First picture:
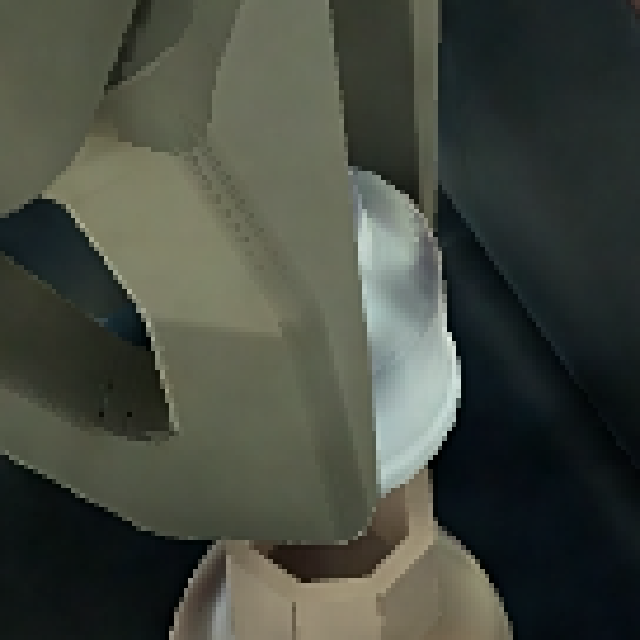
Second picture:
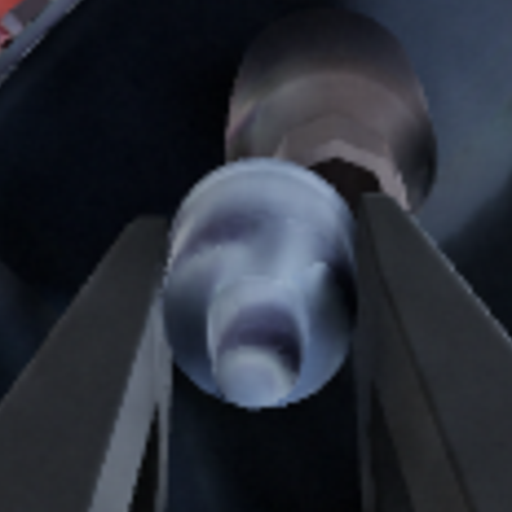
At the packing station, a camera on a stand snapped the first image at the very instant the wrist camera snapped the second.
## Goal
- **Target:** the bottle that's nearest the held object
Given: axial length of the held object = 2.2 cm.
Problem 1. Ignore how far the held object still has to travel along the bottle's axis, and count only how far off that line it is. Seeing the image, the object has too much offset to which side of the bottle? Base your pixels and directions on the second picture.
The left

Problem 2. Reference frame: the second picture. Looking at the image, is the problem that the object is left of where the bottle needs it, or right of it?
It's left of it.

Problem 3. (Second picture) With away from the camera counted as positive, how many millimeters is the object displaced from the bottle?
3 mm
